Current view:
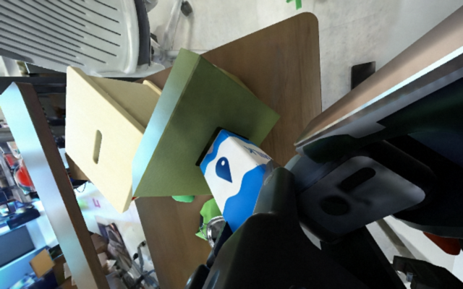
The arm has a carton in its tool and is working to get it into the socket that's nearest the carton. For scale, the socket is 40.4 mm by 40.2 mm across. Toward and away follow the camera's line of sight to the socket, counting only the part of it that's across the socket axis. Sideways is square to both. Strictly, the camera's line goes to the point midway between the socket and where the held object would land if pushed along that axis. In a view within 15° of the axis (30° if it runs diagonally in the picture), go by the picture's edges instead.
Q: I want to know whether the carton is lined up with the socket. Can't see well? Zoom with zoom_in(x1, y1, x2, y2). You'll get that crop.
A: zoom_in(160, 110, 270, 220)
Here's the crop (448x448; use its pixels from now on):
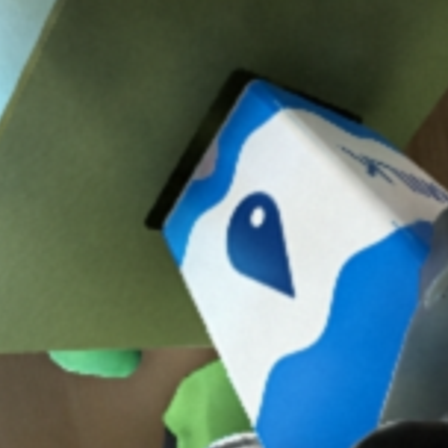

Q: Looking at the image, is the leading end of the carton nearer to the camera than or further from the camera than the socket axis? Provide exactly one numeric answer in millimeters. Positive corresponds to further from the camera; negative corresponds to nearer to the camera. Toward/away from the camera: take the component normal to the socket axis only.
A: 1.5

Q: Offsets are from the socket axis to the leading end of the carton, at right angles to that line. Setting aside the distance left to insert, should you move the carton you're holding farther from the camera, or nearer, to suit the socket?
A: Nearer
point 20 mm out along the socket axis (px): (304, 229)
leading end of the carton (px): (270, 176)
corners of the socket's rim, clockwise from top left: (235, 65), (366, 117), (277, 247), (138, 228)
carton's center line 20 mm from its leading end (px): (314, 232)
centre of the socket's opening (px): (259, 169)
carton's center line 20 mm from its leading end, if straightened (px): (316, 237)

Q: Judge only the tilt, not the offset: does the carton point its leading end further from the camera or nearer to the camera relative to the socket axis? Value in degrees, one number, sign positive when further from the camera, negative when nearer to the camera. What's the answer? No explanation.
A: 5

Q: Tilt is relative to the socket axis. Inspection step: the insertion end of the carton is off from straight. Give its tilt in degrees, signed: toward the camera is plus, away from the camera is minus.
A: -5°
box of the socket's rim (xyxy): [138, 65, 366, 247]

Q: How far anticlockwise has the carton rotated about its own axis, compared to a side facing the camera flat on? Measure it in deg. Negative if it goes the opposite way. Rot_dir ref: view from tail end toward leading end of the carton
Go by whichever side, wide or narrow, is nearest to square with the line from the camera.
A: 26
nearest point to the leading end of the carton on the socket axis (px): (263, 175)
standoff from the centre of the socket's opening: 2.2 mm

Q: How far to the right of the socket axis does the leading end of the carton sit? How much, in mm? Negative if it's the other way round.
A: 0.9
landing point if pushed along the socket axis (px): (265, 171)

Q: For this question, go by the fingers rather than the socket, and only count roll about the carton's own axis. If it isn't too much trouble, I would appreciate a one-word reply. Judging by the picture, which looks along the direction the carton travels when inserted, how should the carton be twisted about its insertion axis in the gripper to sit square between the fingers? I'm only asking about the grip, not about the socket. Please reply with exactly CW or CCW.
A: CW

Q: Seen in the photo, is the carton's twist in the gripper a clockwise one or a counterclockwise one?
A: It's a counterclockwise twist.
